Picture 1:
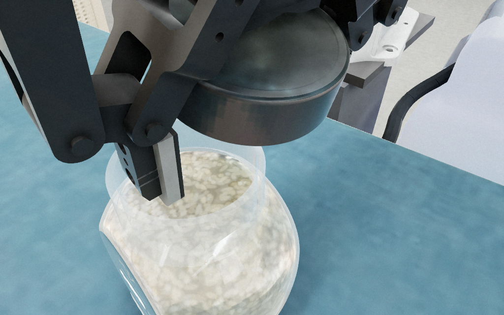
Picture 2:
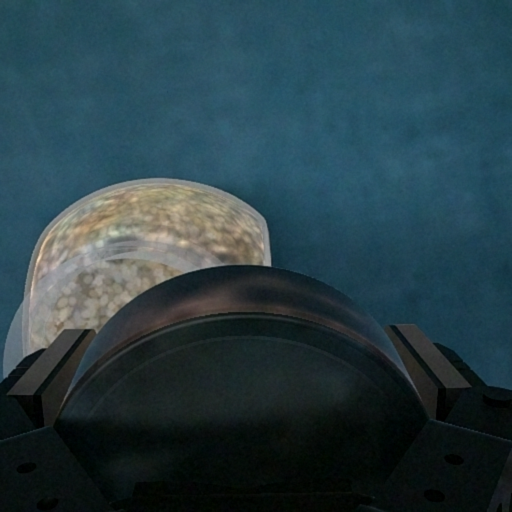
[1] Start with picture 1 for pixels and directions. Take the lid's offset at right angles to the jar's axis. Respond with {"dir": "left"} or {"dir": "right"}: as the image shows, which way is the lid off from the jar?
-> {"dir": "right"}
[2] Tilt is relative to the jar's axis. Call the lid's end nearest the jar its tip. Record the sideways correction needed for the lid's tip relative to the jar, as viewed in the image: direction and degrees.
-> Right, 8.5°
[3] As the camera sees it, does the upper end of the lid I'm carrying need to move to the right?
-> No
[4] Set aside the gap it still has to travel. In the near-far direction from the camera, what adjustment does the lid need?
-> Move it nearer the camera.
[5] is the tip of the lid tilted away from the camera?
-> yes
